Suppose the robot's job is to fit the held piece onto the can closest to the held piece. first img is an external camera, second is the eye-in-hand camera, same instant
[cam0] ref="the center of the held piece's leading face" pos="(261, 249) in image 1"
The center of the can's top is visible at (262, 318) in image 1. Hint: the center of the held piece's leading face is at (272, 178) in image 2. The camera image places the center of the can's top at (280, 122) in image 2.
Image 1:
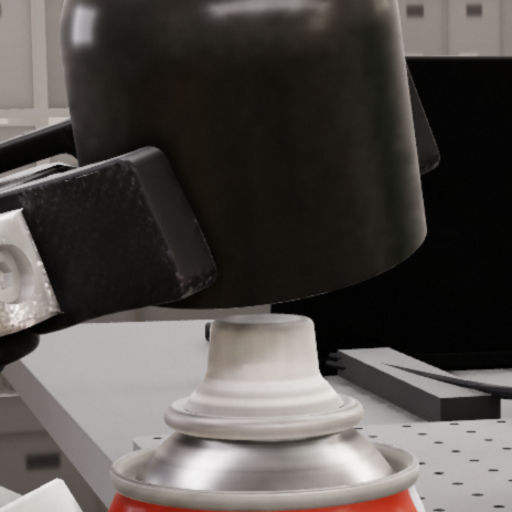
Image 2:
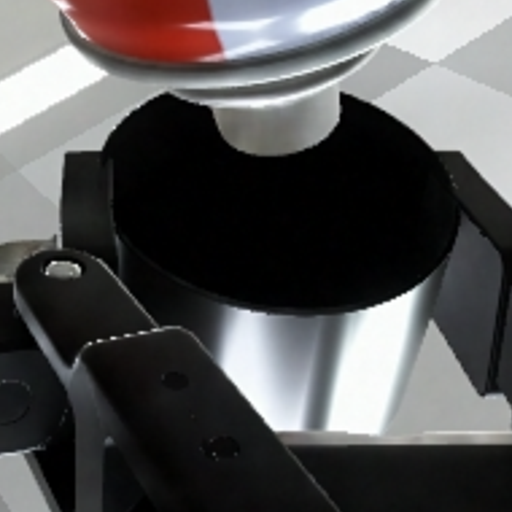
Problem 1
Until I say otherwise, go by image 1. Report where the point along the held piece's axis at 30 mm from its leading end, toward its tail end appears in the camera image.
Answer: (234, 64)
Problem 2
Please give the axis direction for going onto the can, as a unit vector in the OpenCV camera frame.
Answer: [0.02, 0.99, 0.13]
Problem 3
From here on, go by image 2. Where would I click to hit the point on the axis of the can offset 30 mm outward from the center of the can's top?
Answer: (310, 275)
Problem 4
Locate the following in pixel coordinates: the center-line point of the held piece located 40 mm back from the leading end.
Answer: (247, 352)
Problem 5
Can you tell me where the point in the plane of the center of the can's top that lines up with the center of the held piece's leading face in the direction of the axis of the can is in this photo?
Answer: (260, 116)
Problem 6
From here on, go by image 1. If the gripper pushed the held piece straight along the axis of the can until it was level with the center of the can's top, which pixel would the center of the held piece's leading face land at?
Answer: (263, 321)
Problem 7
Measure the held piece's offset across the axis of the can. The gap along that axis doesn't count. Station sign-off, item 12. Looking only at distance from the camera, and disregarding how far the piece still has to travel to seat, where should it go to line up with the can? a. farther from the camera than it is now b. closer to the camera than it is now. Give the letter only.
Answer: a
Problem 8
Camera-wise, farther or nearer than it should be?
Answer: Nearer
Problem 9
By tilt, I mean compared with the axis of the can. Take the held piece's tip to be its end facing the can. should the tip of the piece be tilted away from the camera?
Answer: no
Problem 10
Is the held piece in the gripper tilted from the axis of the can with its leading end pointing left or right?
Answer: Right
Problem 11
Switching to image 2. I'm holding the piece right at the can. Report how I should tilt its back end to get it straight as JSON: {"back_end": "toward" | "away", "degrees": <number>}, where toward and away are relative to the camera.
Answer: {"back_end": "toward", "degrees": 3}
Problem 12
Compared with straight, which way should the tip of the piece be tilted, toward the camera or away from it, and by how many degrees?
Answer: Away from the camera, 3°
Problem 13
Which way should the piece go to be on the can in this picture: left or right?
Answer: right
